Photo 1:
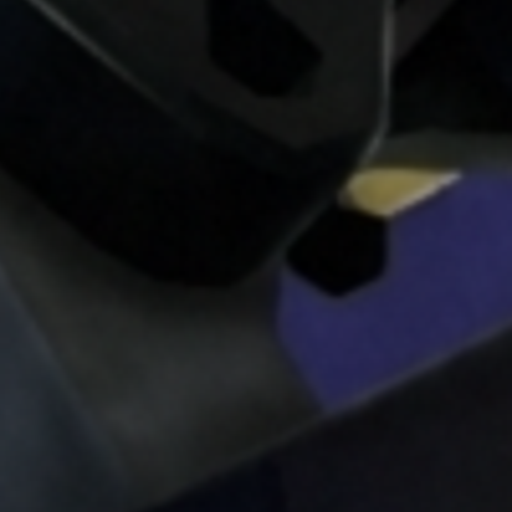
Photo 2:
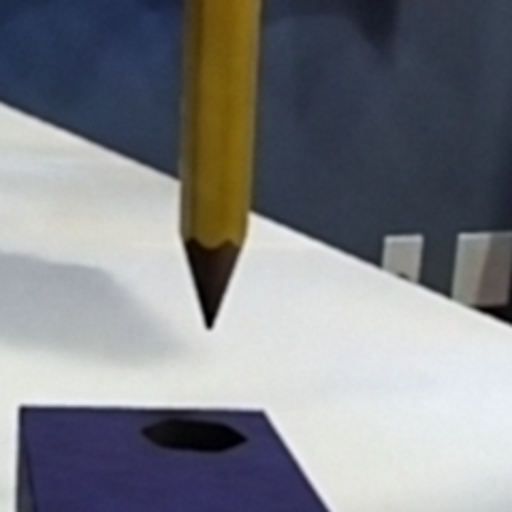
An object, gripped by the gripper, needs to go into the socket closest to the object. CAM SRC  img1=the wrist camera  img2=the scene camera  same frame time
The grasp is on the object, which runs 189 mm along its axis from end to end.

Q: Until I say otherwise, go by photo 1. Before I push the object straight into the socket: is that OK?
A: No. Move the object 4 mm right. Then guide it straight in.
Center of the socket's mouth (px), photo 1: [336, 240]
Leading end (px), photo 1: [340, 202]
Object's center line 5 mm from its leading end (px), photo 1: [358, 191]
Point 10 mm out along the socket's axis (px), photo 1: [368, 217]
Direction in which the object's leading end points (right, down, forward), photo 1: [-0.50, 0.29, 0.82]
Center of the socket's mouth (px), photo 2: [193, 435]
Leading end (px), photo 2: [209, 330]
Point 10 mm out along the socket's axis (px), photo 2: [199, 355]
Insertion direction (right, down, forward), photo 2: [-0.10, 0.95, 0.31]
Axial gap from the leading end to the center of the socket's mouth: 12 mm
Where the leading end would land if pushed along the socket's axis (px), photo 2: [202, 425]
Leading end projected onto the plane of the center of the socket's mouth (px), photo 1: [302, 230]
